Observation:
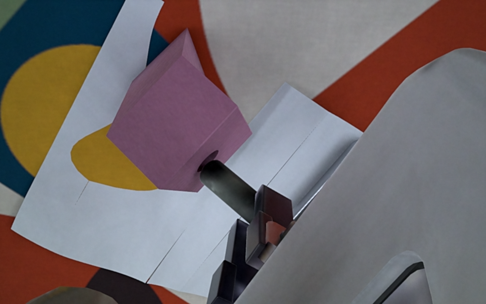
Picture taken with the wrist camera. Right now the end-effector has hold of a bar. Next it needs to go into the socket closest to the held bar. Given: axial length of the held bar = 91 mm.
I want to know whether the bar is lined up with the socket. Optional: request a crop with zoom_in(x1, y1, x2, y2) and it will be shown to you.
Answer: zoom_in(170, 130, 280, 240)
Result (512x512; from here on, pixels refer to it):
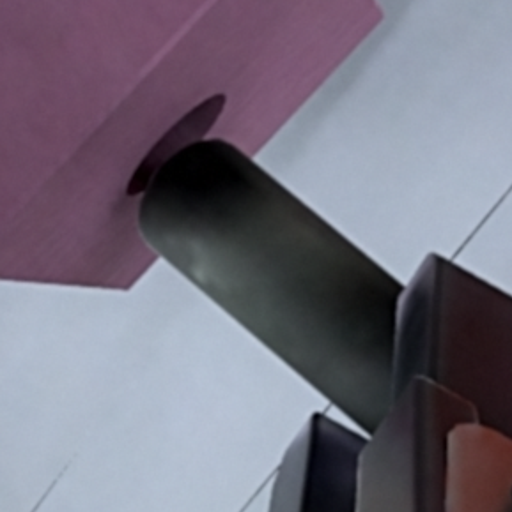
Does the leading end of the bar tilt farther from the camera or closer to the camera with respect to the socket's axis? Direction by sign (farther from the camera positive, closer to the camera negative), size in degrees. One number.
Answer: 6
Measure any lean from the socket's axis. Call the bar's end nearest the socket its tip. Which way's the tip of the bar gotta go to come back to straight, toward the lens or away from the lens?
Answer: Toward
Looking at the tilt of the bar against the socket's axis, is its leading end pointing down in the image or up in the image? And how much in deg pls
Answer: down, 4°
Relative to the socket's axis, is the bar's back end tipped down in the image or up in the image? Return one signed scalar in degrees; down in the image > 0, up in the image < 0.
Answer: -4
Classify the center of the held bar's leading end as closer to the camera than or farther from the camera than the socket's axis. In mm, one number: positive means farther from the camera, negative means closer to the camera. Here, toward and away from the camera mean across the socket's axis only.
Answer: -0.3
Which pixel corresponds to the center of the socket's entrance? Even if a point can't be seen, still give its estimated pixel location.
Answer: [176, 145]
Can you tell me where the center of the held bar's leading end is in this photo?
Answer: [162, 170]
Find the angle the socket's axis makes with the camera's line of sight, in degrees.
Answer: 77°
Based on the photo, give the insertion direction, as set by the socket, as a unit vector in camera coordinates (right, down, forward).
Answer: [-0.72, -0.67, 0.17]
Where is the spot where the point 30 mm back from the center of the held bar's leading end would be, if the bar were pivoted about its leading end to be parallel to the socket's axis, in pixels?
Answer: [347, 348]
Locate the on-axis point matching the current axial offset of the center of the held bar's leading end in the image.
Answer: [182, 150]
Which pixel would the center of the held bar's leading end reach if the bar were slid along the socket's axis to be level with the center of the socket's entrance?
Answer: [156, 165]
